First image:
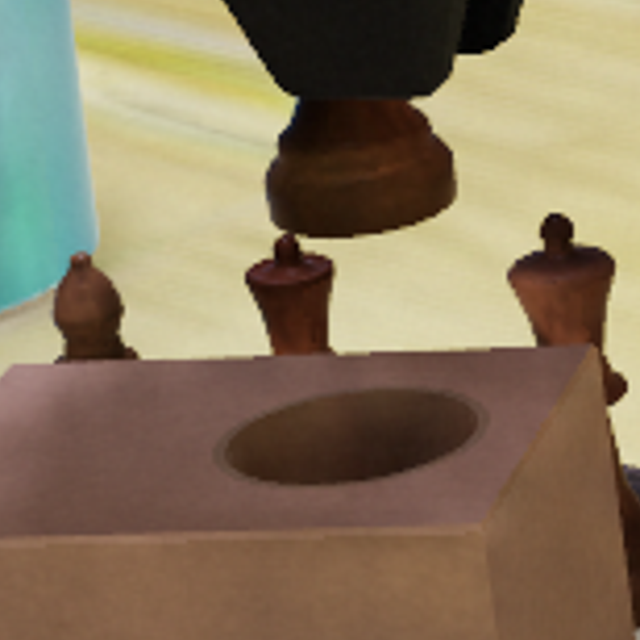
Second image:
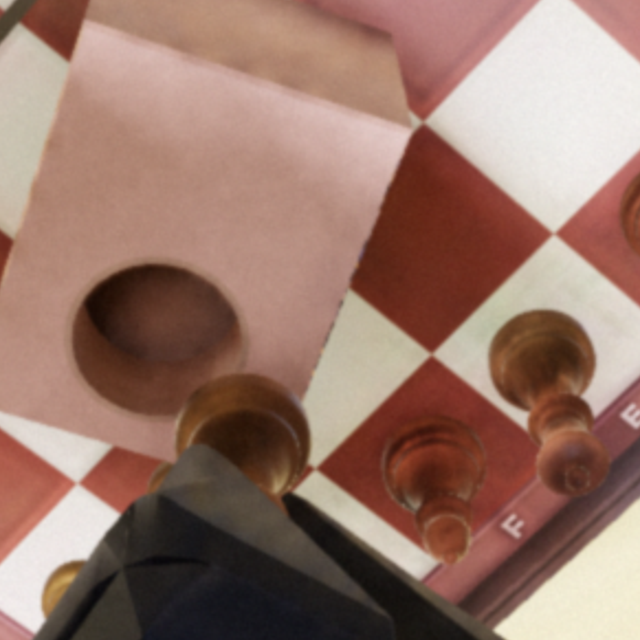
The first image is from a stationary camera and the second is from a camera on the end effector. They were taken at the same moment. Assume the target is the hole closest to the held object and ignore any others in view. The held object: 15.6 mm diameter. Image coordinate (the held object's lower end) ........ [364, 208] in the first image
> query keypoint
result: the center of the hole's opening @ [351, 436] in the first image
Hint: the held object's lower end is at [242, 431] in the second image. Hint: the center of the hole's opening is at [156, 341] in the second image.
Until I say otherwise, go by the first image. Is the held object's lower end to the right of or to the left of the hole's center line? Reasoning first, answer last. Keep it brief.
Leading end at [364, 208], hole at [351, 436]
Gap along the axis ≈ 15.4 mm
Pushed straight in, it lands at [388, 385]
Its miss has a component of 43.7 px to the right
Scale that way ≈ 12.33 px/mm
Offset = 43.7 / 12.33 = 3.5 mm
Answer: Right

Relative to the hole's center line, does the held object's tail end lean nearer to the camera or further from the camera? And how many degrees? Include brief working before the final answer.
If it were straight, the held object would be seen about 71° from end-on
It's seen about 73° from end-on
Its tail end leans 73 - 71 = 2° further from the camera, so its leading end points nearer to the camera
Answer: Further, 2°

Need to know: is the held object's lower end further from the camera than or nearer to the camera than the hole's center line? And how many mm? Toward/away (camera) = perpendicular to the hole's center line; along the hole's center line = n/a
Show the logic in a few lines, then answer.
The first image: leading end at [364, 208], hole at [351, 436]
The second image: leading end at [242, 431], hole at [156, 341]
Let g be the gap along the axis, d the offset away from the first image's camera, and s the offset to the right in the first image
s ≈ 3.5 mm
In the first image it looks 18.1 mm out along the axis: 0.94 g + 0.35 d = 18.1
In the second image it looks 11.0 mm across the axis (right is positive): 0.99 d + 0.1 s = 11.0
Solving: g = 15.2 mm, d = 10.8 mm
Answer: Further, 10.8 mm
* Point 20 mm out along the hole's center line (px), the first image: [318, 202]
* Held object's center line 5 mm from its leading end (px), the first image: [355, 150]
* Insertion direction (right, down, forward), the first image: [0.10, 0.94, 0.33]
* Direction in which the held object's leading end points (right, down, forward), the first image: [0.11, 0.94, 0.31]
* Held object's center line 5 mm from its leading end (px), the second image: [243, 452]
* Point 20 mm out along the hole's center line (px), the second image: [147, 421]
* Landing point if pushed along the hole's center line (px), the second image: [244, 369]

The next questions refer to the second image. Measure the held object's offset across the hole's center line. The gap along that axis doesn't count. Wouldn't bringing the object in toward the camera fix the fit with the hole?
Yes

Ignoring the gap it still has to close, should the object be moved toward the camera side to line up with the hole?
Yes

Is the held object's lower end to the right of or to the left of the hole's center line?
Right

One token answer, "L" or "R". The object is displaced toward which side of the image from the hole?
R
